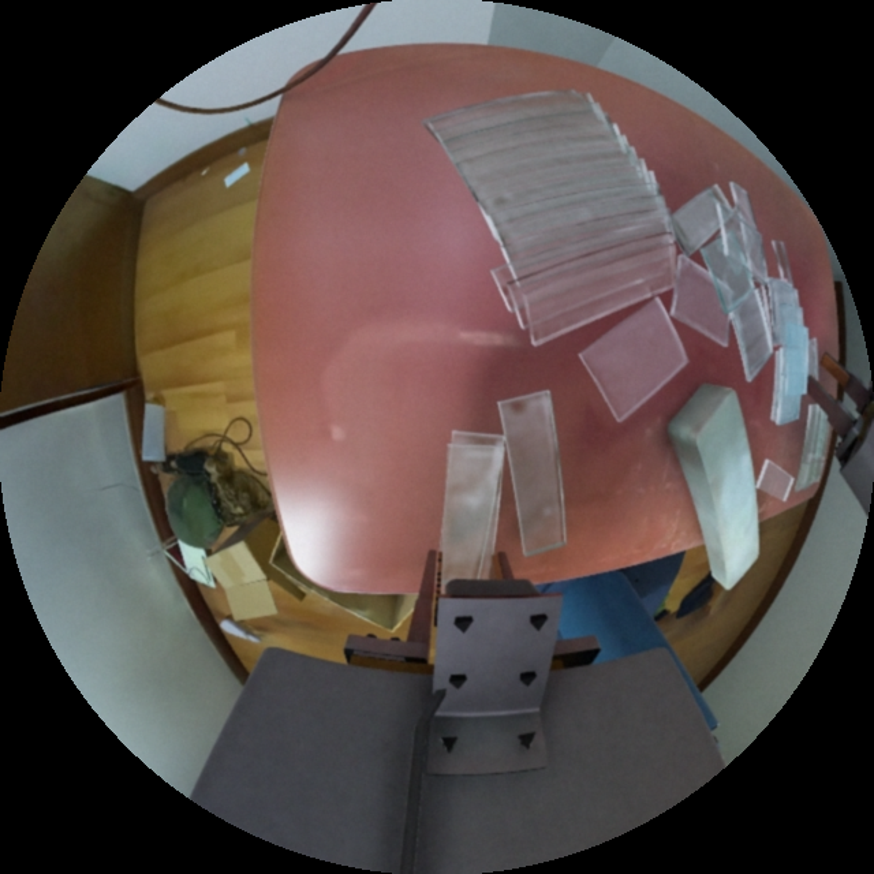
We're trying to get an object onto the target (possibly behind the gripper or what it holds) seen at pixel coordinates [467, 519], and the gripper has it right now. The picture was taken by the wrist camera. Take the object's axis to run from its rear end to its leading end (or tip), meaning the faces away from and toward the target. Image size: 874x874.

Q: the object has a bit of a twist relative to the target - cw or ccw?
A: ccw
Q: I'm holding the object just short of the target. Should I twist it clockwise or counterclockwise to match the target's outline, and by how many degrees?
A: Clockwise, 3 degrees.
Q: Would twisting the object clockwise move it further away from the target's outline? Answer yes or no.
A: No
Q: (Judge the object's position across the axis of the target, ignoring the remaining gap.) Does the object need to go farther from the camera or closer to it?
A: Closer to the camera, by 4.4 mm.
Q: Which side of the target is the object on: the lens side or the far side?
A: the far side
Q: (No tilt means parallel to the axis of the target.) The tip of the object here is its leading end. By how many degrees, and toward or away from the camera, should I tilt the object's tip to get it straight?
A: 7 degrees, toward the camera.
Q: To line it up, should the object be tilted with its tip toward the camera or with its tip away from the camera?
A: Tilt it 7° with its tip toward the camera.
